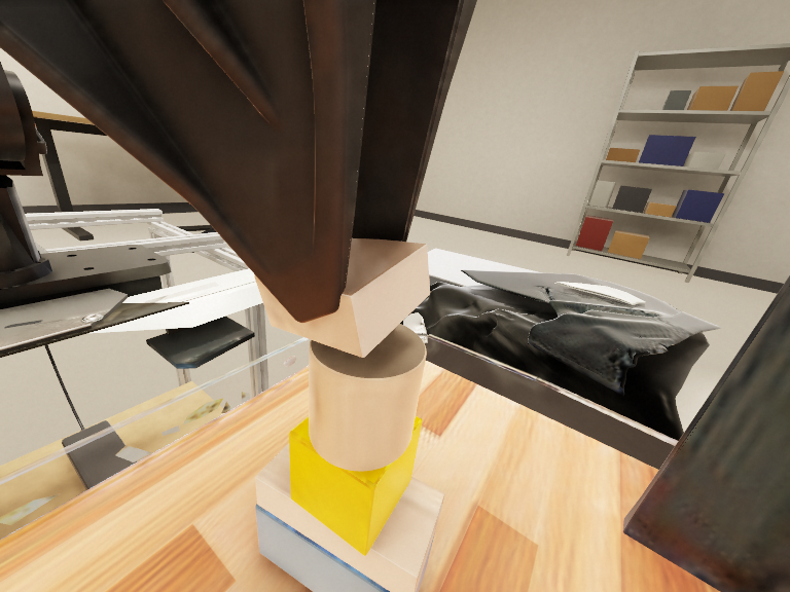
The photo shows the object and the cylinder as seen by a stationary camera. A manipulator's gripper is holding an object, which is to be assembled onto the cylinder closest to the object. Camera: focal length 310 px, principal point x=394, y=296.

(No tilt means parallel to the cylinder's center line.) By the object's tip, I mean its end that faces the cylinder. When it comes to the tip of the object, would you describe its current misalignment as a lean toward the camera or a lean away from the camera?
Away

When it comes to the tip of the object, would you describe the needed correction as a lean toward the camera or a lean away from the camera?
Toward

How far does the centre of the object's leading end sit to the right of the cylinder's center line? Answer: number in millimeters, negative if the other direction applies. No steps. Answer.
-4.6

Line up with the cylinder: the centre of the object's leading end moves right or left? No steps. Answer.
Right

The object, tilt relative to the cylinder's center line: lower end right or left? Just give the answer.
Right

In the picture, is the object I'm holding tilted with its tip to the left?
No

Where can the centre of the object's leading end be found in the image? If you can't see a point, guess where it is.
x=354, y=310

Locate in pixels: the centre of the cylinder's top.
x=369, y=342

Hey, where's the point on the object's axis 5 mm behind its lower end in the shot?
x=350, y=293

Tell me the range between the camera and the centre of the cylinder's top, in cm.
8.3 cm

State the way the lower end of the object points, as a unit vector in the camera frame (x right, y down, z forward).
[0.11, 0.88, 0.46]

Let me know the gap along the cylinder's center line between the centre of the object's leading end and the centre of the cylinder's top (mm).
8.0 mm

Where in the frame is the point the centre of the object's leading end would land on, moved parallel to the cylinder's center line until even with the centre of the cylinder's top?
x=352, y=337

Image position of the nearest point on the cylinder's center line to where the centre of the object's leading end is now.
x=371, y=314

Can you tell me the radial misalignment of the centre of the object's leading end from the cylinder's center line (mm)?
4.9 mm
